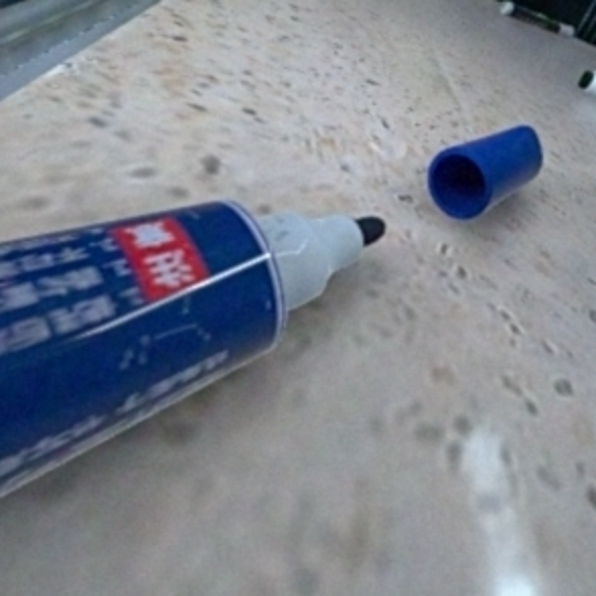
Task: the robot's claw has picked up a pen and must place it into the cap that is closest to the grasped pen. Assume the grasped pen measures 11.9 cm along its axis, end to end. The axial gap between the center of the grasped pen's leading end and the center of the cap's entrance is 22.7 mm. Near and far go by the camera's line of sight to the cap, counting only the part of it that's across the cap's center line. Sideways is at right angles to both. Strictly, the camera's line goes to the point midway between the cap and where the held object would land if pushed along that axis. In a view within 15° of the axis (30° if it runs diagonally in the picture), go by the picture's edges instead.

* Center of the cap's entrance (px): (457, 184)
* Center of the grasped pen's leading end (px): (383, 224)
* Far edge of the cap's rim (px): (435, 194)
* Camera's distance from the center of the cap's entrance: 8.4 cm
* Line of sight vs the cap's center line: 33°
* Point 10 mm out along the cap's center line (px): (431, 196)
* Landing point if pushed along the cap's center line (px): (452, 191)
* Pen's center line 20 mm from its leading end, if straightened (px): (279, 275)

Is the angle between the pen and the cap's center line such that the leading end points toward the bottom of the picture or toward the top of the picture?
Down

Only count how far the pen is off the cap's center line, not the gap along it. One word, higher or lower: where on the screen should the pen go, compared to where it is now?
higher

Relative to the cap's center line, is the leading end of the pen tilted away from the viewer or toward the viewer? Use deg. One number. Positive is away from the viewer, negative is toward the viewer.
-3

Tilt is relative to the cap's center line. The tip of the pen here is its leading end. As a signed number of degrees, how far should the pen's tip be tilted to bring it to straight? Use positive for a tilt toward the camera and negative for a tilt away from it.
-3°

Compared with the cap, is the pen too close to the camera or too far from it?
Too far

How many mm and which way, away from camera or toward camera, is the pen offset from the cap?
2 mm away from the camera.
